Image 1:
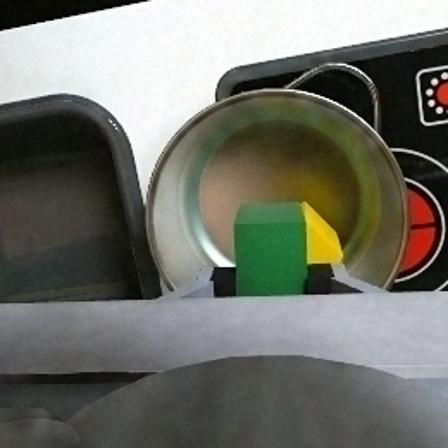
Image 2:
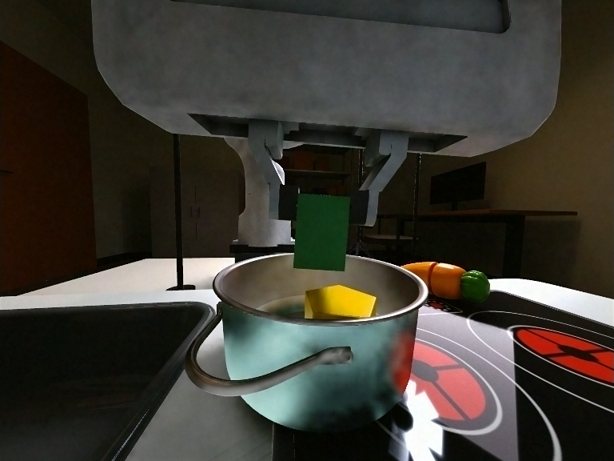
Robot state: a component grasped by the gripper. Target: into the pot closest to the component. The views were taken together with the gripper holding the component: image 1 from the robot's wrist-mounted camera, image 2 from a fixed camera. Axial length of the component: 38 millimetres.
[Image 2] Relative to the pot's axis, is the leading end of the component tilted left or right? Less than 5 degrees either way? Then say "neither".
neither

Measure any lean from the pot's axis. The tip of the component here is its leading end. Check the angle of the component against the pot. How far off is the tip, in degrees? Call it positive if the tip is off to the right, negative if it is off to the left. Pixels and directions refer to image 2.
-3.0°

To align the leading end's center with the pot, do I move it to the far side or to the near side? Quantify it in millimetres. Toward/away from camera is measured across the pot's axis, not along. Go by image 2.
far side, 7.4 mm

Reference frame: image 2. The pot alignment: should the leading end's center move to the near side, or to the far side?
far side

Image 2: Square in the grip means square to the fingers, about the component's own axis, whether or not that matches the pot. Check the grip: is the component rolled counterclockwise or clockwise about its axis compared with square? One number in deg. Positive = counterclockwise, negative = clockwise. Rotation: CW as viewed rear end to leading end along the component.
-0.1

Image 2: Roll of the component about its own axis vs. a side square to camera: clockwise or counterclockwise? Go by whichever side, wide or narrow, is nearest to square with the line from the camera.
counterclockwise

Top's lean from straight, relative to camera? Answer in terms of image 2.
1.7° away from the camera.

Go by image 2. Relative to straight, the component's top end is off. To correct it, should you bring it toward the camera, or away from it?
toward
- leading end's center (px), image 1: [271, 244]
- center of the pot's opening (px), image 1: [274, 224]
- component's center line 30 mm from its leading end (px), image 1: [271, 266]
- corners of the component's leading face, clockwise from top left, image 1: [240, 204], [299, 201], [302, 283], [244, 285]
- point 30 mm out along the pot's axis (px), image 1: [270, 244]
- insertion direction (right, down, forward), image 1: [0.10, -0.18, 0.98]
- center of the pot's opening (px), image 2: [317, 269]
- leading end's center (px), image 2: [316, 262]
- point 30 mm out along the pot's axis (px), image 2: [318, 223]
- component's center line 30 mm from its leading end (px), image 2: [319, 212]
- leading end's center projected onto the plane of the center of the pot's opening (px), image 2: [316, 272]
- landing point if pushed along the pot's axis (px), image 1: [272, 239]
